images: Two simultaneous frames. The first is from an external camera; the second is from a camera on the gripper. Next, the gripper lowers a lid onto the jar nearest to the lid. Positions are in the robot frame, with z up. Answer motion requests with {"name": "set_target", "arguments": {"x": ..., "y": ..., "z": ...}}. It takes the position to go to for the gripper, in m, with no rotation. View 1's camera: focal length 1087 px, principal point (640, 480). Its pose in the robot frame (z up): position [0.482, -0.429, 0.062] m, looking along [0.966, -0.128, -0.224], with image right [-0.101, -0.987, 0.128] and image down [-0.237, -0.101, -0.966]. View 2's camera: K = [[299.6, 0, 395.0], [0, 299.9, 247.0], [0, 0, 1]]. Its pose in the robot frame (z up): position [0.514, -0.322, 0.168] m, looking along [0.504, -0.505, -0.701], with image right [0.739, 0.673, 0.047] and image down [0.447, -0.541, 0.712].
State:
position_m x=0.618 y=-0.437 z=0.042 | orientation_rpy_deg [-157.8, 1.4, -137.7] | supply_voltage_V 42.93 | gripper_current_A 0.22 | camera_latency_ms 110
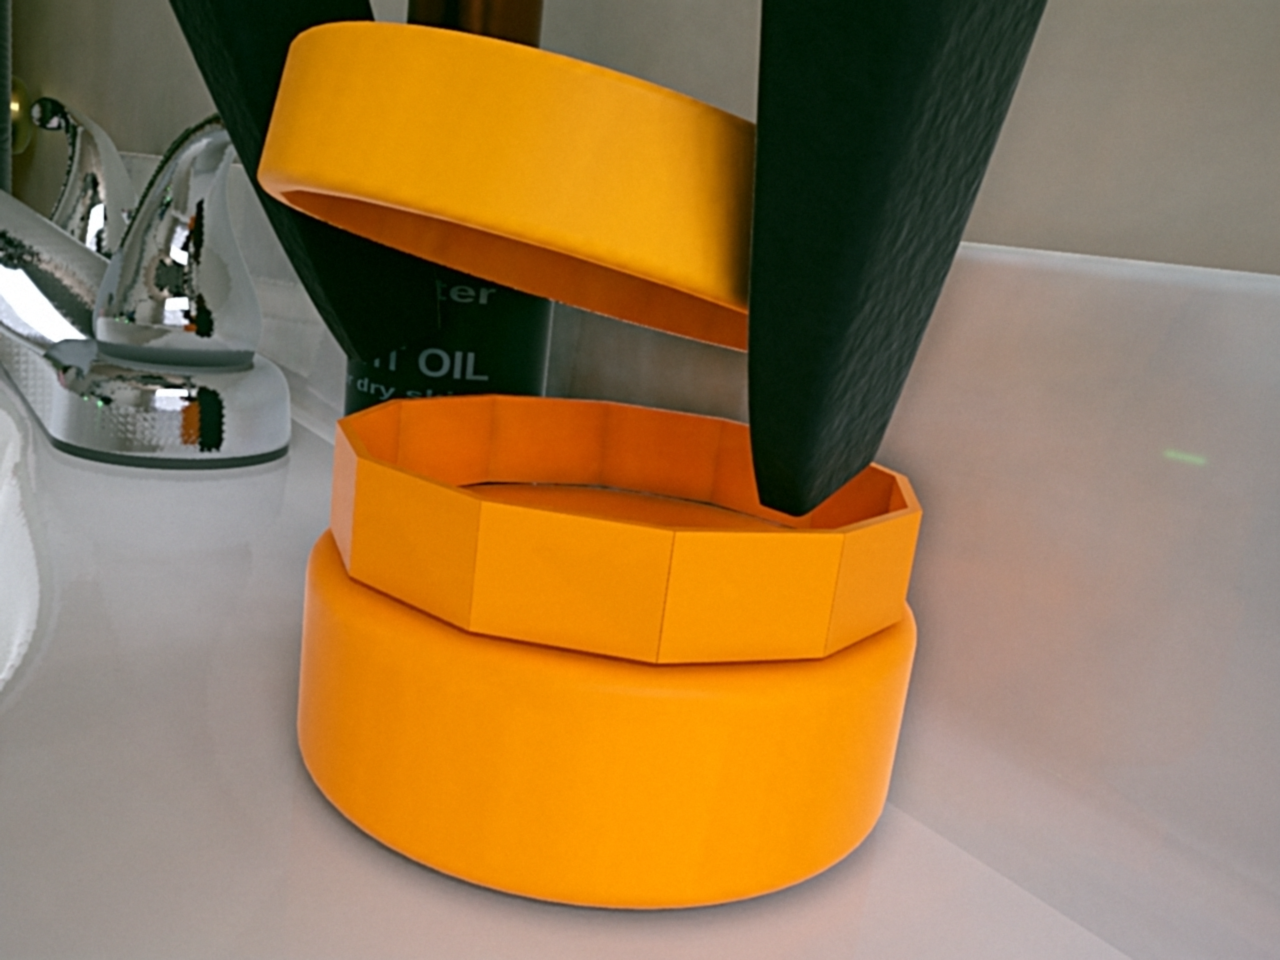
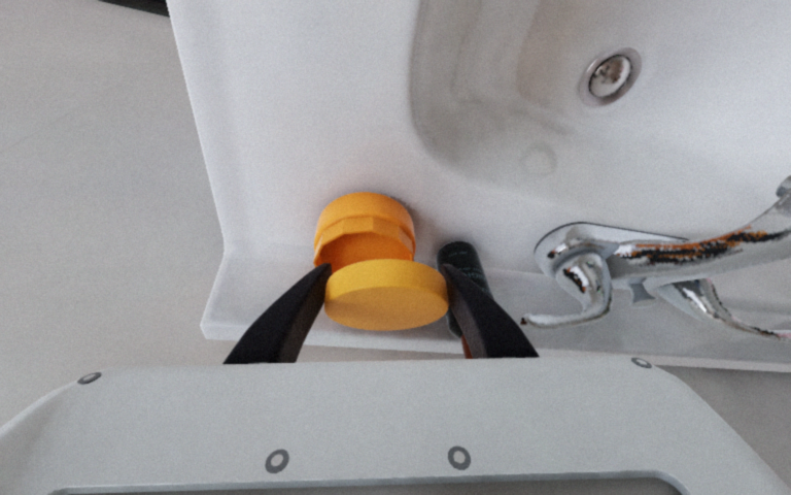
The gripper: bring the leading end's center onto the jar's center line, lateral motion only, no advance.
{"name": "set_target", "arguments": {"x": 0.608, "y": -0.446, "z": 0.042}}

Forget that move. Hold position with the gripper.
{"name": "set_target", "arguments": {"x": 0.618, "y": -0.437, "z": 0.042}}
